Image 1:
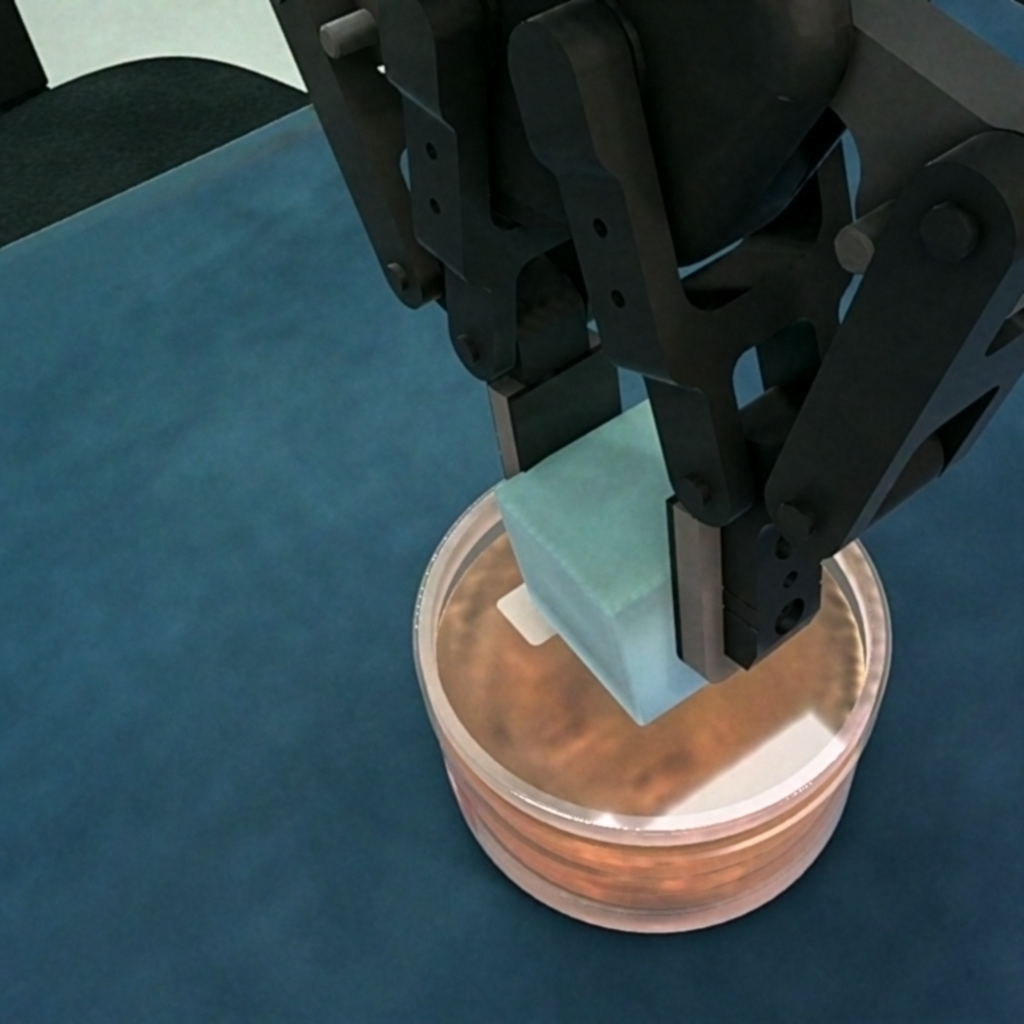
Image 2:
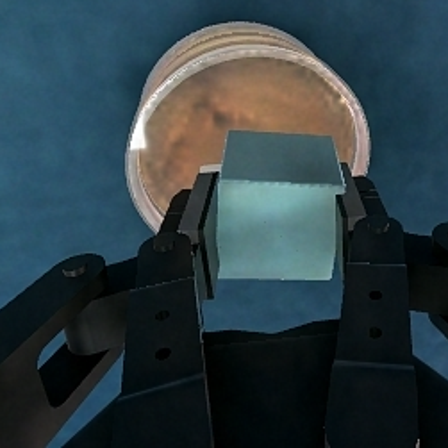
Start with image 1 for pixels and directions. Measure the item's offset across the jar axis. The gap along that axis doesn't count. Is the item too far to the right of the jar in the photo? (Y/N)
Y
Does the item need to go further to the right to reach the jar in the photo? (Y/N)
N
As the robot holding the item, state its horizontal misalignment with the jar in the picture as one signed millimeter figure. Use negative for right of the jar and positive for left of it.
-3.5 mm
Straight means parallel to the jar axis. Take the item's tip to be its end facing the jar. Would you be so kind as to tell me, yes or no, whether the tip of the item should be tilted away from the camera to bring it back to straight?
Yes
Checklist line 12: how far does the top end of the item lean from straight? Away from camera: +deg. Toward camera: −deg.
5°
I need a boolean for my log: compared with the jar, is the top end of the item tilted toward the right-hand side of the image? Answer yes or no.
no
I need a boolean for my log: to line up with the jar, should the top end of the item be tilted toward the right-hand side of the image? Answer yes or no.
yes
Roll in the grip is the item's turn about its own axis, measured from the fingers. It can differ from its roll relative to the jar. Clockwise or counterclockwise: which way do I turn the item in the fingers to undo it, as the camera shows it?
counterclockwise
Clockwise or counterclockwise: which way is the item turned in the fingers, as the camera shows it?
clockwise
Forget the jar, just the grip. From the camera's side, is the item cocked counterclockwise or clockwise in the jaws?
clockwise
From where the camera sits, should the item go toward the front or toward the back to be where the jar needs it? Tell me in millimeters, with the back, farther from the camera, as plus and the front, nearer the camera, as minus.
+4.9 mm
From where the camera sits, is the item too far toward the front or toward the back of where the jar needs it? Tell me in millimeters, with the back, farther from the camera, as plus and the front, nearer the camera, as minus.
-4.9 mm
